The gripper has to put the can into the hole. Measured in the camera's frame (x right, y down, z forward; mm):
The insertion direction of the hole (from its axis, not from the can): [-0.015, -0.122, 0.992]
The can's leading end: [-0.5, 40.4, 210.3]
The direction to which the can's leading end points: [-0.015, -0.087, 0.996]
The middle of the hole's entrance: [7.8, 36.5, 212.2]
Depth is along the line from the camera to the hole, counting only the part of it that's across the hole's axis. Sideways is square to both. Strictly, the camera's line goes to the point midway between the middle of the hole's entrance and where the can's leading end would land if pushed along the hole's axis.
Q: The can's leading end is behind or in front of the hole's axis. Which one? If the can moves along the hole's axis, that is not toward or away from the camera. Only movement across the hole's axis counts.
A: Behind
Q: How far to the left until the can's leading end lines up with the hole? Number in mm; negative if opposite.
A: -9
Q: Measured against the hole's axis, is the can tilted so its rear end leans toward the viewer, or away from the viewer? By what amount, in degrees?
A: 2° toward
